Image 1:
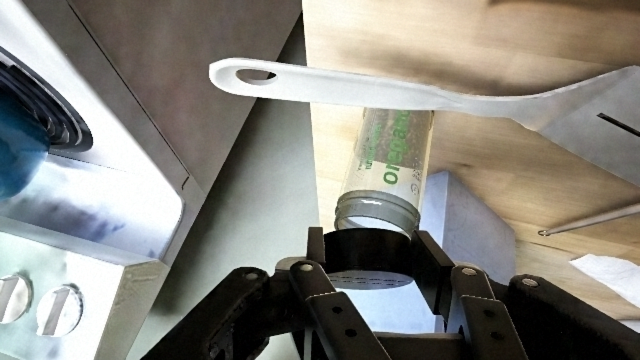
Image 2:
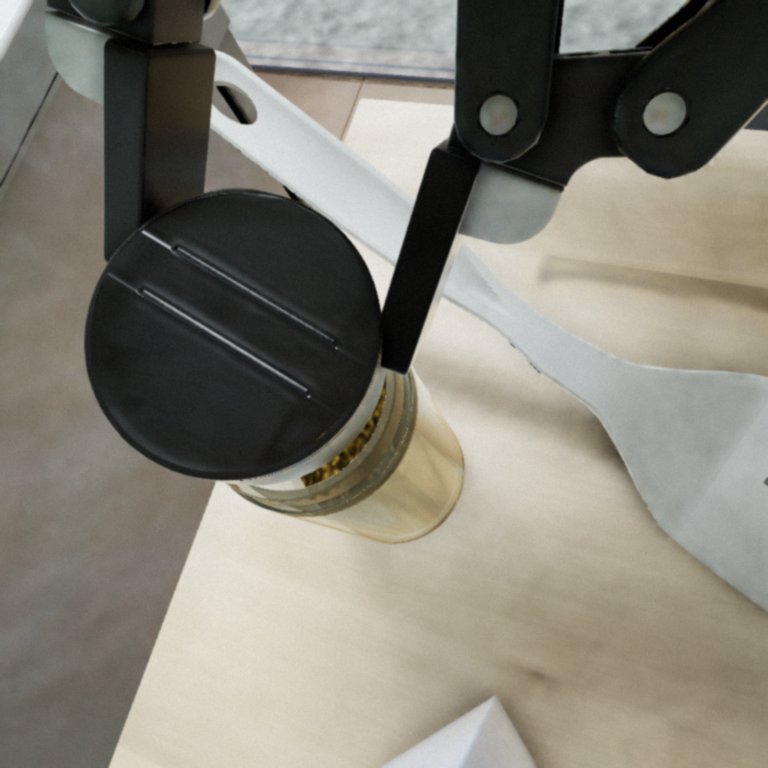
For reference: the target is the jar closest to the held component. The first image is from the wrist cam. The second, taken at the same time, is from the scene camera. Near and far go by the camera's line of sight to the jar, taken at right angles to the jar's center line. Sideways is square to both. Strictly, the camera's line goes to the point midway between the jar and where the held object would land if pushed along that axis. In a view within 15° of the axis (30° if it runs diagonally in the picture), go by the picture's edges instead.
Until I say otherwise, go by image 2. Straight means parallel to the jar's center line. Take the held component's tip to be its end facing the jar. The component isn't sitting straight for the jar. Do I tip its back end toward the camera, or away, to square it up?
Away
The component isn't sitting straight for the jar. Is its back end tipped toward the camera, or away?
Toward
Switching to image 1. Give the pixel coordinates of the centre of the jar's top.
(372, 234)
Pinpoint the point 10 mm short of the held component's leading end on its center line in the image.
(363, 262)
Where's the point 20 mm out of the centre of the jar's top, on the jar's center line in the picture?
(365, 270)
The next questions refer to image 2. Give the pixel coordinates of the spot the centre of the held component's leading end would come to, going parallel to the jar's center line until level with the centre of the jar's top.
(275, 368)
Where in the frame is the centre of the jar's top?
(288, 389)
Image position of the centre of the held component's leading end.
(259, 355)
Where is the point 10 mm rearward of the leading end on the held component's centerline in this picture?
(245, 342)
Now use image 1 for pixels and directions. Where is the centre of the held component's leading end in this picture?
(362, 243)
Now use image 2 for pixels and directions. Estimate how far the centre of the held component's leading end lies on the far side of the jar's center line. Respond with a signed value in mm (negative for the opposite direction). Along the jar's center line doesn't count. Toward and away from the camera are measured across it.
5.4
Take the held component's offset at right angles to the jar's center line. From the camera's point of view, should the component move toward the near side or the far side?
Toward the near side.
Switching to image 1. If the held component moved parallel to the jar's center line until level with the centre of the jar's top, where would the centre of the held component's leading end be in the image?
(365, 230)
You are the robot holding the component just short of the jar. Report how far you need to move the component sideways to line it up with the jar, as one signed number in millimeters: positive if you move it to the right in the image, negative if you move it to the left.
+4.4 mm
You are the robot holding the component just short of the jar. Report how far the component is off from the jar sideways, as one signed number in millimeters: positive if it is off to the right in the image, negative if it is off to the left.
-4.4 mm
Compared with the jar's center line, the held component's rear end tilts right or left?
right
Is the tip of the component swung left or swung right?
It's swung left.
